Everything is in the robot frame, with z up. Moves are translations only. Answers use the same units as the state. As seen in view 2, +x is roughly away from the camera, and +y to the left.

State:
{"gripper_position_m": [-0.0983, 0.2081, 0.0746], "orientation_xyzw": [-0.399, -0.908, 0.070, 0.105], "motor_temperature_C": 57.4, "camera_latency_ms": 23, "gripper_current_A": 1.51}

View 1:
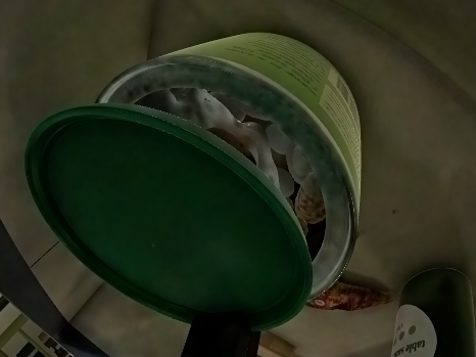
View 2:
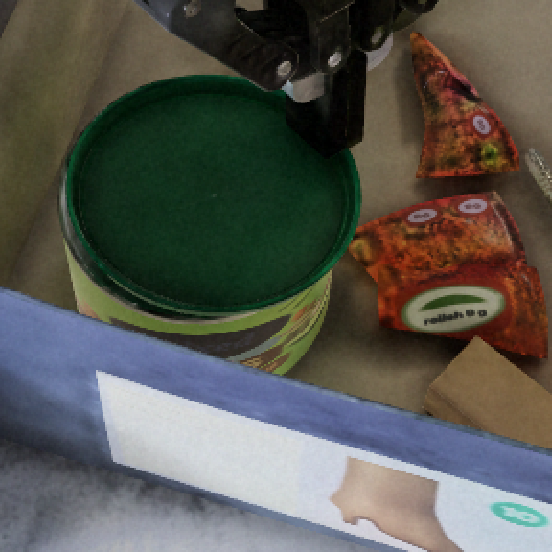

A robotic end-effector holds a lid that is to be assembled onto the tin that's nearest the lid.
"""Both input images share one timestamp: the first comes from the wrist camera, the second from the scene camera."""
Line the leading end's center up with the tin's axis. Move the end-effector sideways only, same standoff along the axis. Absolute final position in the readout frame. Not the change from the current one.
[-0.0914, 0.2137, 0.0746]
